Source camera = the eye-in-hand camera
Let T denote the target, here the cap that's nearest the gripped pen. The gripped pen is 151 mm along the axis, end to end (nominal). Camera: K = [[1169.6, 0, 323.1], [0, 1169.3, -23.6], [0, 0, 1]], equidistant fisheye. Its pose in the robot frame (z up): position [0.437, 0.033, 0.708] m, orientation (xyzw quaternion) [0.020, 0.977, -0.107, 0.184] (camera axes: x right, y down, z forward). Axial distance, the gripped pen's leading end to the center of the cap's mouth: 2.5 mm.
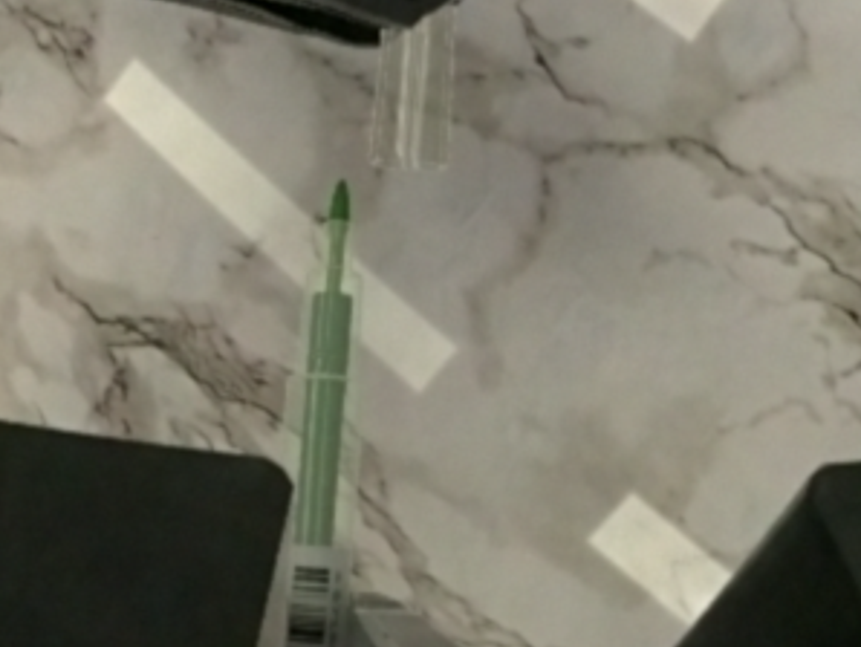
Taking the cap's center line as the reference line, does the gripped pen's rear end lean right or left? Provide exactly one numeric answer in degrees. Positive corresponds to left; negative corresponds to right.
-1

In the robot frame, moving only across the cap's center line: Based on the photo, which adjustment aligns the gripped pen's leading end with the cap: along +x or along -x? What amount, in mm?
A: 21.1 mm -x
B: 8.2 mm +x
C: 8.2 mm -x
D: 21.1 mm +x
C

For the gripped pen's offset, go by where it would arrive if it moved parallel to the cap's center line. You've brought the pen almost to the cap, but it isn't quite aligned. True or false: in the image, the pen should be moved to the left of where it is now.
False

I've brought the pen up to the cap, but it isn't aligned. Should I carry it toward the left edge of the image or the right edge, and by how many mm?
The right edge, 8.5 mm

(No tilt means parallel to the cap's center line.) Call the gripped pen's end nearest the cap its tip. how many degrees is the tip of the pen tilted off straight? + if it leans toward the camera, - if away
-10°

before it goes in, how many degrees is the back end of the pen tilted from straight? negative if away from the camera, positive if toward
+10°

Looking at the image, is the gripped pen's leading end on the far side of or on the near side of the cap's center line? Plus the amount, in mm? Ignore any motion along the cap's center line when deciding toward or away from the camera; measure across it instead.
Can't tell exactly from this view: somewhere between 8.0 mm to the near side and 3.0 mm to the far side. A closer look or another angle would help.

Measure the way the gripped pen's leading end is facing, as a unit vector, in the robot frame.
[0.02, -0.96, -0.27]

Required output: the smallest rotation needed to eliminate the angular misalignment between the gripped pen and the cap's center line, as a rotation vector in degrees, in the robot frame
[-9, 1, -4]
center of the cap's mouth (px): (408, 164)
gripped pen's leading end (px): (342, 178)
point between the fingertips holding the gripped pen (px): (317, 553)
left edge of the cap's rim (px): (376, 162)
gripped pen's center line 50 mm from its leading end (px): (311, 559)
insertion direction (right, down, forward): [0.09, -0.95, 0.30]
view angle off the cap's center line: 81 deg
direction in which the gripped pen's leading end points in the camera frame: [0.08, -0.88, 0.46]
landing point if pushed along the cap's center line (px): (344, 160)
